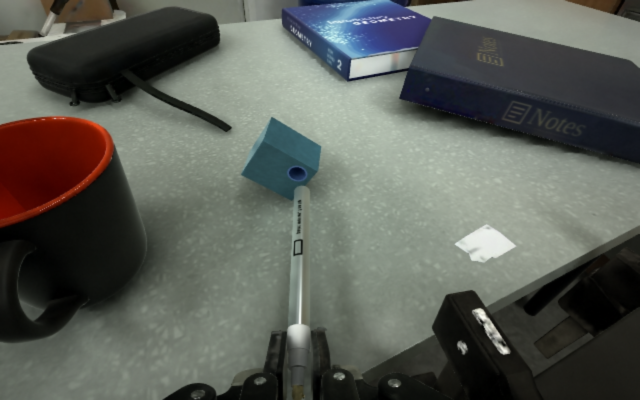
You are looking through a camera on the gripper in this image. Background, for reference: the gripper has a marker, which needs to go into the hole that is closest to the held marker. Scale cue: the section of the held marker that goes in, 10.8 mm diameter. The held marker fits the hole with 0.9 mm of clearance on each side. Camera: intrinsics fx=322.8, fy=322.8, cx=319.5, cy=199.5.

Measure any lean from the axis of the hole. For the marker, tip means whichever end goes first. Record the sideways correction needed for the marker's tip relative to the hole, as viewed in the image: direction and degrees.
Right, 6°
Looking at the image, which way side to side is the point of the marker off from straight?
Left
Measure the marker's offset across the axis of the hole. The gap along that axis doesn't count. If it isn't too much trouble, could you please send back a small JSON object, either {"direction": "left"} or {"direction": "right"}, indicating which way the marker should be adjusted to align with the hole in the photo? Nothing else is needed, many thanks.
{"direction": "left"}
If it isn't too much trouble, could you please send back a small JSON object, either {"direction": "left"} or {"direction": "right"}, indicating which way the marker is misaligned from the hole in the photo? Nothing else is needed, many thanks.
{"direction": "right"}
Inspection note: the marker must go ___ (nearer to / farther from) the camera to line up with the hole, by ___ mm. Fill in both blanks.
Farther from, 3.4 mm
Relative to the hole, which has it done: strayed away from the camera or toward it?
toward
